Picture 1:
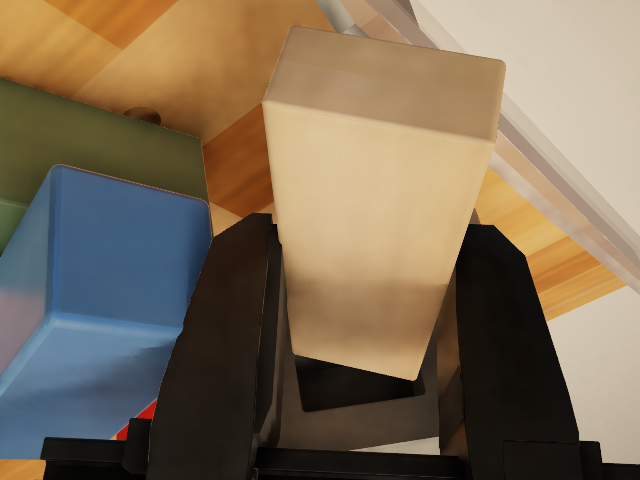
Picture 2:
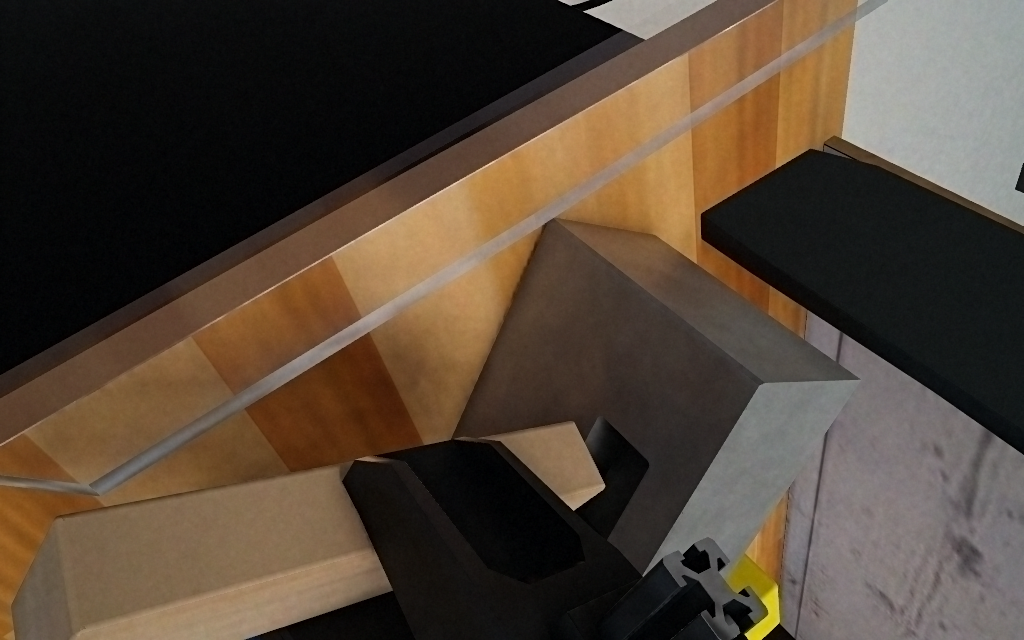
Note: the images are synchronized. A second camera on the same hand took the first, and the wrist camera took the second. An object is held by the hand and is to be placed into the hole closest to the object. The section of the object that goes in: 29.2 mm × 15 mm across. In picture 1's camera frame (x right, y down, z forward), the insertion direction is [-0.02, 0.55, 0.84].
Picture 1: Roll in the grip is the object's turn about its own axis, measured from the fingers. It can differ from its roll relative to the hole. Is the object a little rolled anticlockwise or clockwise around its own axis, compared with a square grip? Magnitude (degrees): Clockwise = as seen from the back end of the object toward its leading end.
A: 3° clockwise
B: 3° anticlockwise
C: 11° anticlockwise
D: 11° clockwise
D
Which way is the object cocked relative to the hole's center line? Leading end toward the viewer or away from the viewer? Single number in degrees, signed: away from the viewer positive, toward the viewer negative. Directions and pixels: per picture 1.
+2
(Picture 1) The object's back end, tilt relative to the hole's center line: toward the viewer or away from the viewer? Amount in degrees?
2° toward
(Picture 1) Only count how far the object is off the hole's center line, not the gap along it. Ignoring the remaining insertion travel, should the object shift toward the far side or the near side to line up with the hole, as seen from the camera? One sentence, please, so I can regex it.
It should shift toward the near side.
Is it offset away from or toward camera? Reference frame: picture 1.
Away
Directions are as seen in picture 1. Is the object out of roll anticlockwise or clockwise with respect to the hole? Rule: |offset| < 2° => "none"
Clockwise
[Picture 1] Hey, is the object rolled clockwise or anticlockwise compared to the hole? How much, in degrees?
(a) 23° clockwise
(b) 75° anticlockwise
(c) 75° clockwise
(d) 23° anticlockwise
a
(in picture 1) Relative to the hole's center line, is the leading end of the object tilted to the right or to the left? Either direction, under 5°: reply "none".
none
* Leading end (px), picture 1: (359, 339)
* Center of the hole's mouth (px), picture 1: (359, 372)
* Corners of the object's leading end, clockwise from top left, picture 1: (306, 299), (426, 325), (416, 382), (291, 354)
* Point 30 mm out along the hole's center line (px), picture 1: (368, 316)
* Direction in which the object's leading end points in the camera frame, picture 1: [0.00, 0.52, 0.86]
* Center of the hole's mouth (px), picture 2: (592, 495)
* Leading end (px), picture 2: (546, 486)
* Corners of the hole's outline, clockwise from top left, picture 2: (599, 413), (650, 463), (585, 576), (541, 522)
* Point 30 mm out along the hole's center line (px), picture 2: (480, 514)
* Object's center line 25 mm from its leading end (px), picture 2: (448, 506)
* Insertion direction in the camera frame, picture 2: [0.74, 0.04, 0.67]
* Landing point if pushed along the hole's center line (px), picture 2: (581, 481)
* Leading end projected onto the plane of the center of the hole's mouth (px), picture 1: (356, 357)
